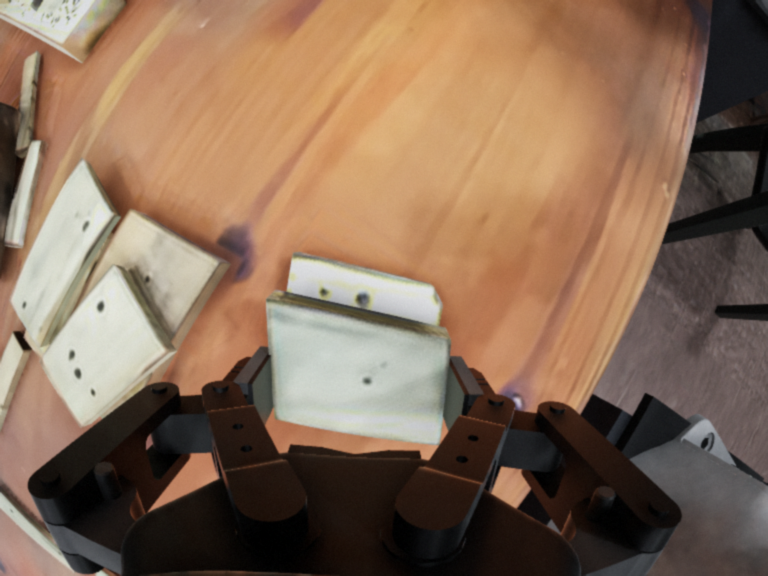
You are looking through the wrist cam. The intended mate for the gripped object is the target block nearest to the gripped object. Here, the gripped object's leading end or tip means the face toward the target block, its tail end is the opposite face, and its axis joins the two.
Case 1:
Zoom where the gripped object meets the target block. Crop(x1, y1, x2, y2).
crop(240, 180, 530, 470)
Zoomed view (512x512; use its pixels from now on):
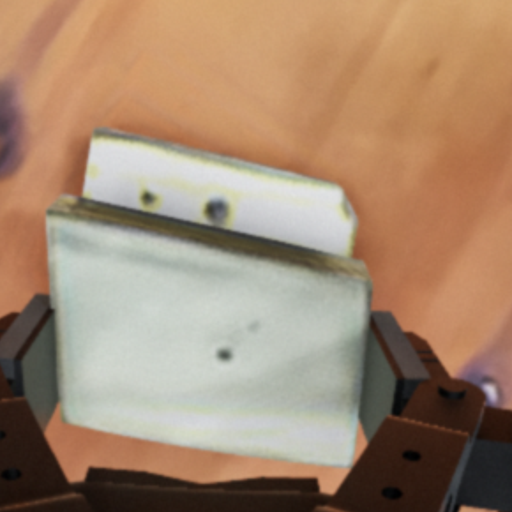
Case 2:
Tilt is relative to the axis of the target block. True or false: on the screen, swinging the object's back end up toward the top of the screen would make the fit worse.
False
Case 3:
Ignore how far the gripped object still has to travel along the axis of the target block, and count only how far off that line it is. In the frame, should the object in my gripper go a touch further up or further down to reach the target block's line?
up
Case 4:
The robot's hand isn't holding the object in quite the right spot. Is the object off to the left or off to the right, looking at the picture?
It's off to the left.
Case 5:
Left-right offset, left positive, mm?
0.9 mm
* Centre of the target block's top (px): (214,237)
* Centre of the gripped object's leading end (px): (210,326)
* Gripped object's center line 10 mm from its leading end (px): (209,342)
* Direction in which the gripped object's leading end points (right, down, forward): [-0.04, -0.15, 0.99]
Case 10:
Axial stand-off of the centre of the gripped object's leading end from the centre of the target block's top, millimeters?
Hard to tell from nearly end-on: probably 0 to 14 mm. A look from the side would help.
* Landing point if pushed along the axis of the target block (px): (211,319)
